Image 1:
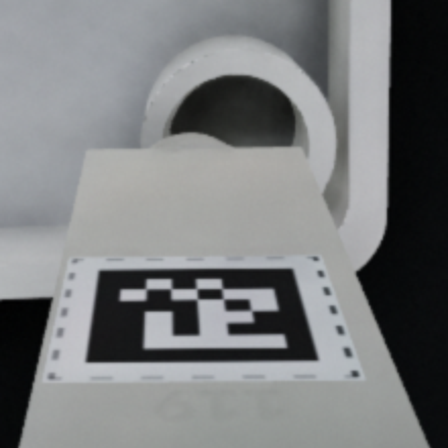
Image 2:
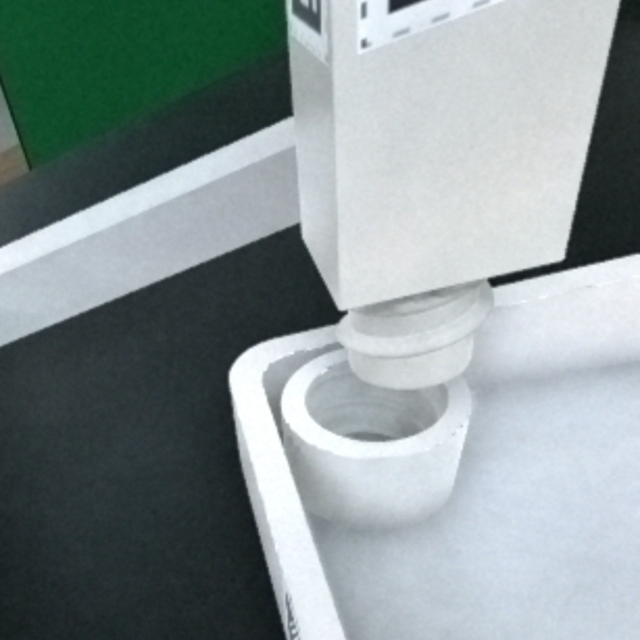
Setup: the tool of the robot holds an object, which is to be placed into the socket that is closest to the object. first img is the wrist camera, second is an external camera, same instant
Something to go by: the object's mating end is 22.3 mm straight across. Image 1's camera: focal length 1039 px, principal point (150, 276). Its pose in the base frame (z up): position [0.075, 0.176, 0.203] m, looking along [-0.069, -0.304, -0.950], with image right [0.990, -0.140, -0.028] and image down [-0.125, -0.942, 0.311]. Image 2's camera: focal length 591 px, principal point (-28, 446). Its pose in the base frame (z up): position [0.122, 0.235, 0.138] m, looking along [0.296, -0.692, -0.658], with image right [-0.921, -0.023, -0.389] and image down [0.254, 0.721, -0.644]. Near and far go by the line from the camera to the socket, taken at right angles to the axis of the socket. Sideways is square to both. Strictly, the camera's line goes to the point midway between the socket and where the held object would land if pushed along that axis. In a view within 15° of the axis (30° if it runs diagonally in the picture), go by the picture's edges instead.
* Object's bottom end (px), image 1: (189, 189)
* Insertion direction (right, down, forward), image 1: [0.03, -0.31, 0.95]
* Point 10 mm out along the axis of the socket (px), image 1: (238, 160)
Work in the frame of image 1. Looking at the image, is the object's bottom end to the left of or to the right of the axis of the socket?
Left
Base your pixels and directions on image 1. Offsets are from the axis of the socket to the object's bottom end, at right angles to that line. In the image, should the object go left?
No
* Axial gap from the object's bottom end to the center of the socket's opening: 2.1 mm
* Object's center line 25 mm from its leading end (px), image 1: (193, 246)
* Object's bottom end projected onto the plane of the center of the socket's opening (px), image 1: (189, 186)
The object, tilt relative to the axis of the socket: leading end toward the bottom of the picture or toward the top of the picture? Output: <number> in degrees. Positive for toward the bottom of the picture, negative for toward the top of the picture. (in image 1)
-6
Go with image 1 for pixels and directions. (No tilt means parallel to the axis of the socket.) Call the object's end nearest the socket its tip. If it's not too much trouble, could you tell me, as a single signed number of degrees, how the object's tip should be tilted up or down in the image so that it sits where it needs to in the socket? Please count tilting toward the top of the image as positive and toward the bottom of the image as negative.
-6°
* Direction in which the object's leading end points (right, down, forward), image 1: [0.01, -0.40, 0.91]
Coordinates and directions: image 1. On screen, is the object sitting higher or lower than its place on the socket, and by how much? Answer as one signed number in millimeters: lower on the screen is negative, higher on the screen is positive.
-6.6 mm
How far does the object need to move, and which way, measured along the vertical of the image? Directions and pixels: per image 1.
6.6 mm toward the top
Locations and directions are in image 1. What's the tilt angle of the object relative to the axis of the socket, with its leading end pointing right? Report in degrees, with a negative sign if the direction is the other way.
-1
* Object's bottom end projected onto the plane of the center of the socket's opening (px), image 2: (406, 368)
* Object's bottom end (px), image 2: (407, 361)
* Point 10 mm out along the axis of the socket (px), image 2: (375, 361)
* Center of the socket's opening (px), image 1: (235, 148)
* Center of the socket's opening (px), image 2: (372, 397)
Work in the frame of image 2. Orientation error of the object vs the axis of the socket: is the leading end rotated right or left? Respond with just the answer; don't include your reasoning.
Right
